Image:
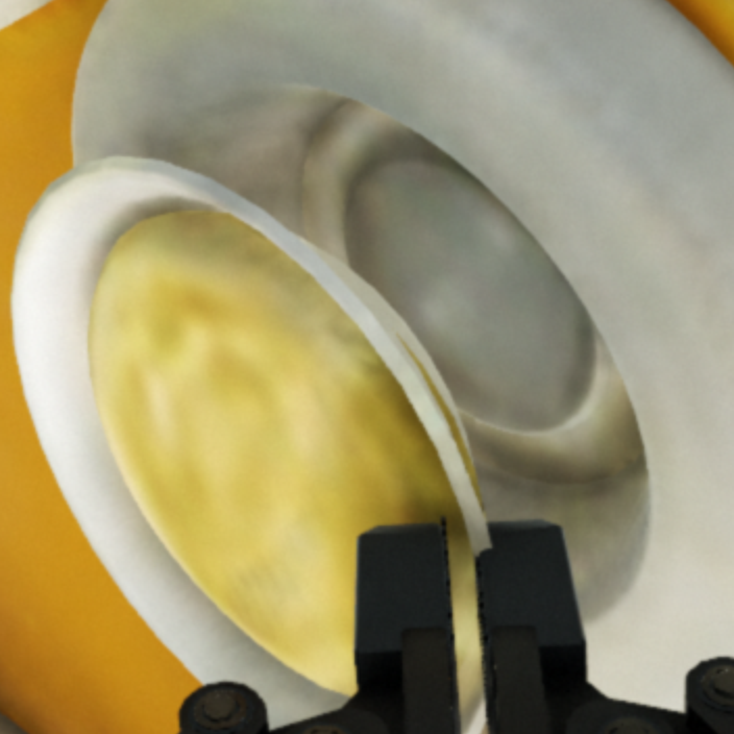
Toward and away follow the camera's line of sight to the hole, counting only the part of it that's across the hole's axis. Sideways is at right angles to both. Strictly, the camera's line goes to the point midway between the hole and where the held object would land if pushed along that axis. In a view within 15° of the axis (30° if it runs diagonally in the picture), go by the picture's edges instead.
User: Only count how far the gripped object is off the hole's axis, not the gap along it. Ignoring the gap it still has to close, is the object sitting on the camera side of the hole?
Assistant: No

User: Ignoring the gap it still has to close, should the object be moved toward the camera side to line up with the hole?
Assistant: Yes

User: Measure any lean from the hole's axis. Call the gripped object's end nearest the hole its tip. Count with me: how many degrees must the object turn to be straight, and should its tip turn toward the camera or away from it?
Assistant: 4 degrees, toward the camera.

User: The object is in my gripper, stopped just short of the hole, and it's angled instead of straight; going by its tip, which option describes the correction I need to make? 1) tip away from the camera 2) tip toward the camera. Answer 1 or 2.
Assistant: 2

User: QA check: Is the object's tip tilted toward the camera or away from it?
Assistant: The tip is tilted 4° away from the camera.

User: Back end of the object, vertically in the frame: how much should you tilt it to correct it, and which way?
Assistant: 3°, down

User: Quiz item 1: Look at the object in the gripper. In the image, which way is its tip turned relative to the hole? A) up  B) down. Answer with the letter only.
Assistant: B
